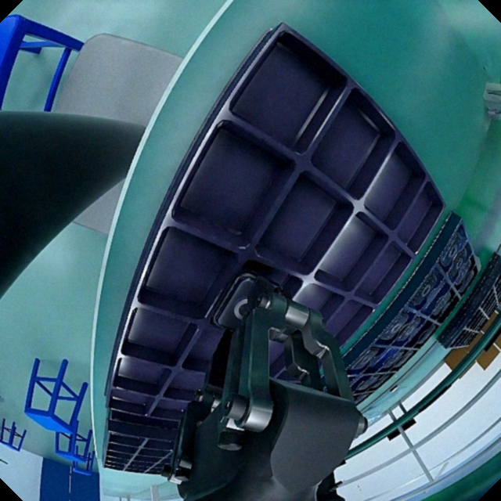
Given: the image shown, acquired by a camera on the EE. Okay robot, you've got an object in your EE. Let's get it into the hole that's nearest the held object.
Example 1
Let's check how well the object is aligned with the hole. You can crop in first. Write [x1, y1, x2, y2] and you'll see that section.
[150, 210, 340, 400]
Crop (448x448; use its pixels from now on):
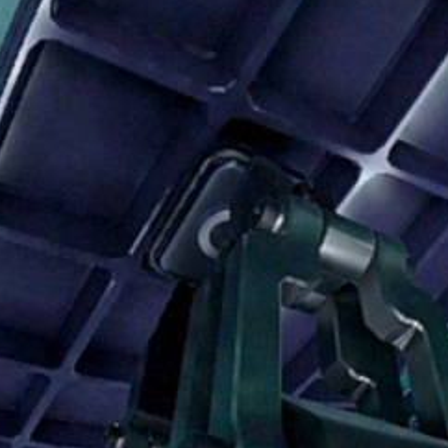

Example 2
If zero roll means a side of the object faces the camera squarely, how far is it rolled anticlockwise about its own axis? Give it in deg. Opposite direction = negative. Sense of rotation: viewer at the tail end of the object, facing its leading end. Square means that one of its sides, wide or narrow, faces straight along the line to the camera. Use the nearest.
-34

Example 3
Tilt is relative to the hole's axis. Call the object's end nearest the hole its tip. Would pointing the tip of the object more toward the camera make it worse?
No

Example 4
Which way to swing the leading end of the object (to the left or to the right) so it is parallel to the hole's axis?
Left

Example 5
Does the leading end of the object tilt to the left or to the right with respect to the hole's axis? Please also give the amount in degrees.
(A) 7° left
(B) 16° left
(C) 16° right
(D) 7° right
D

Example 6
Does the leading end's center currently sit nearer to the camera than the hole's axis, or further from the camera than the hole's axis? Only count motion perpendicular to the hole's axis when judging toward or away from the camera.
Nearer
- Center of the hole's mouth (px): [251, 219]
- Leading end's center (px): [228, 218]
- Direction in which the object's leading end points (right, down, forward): [-0.07, -0.35, 0.93]
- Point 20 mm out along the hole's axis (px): [267, 259]
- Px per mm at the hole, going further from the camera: 2.1
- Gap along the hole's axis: 6.7 mm
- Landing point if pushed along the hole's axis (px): [223, 205]
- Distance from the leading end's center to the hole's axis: 12.5 mm
